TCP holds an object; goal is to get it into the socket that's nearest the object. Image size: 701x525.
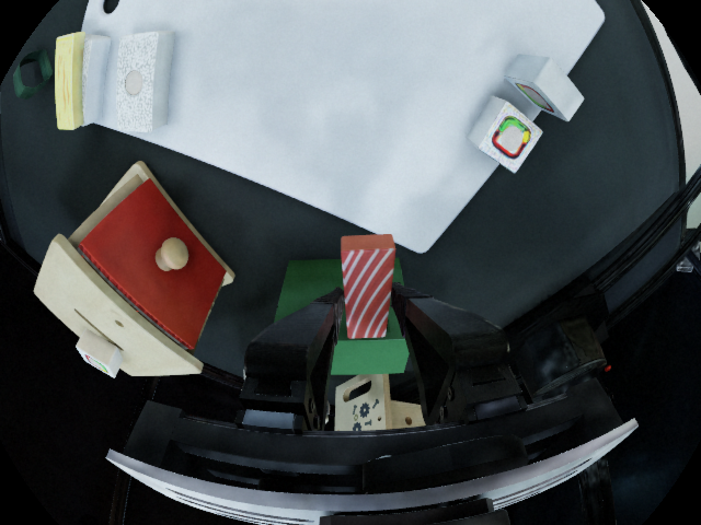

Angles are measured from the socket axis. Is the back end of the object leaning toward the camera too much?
Yes
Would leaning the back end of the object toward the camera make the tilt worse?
Yes
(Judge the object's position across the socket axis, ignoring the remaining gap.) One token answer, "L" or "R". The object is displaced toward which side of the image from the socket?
L
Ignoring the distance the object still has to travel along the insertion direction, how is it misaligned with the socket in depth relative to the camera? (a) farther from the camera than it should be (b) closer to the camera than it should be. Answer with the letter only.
b
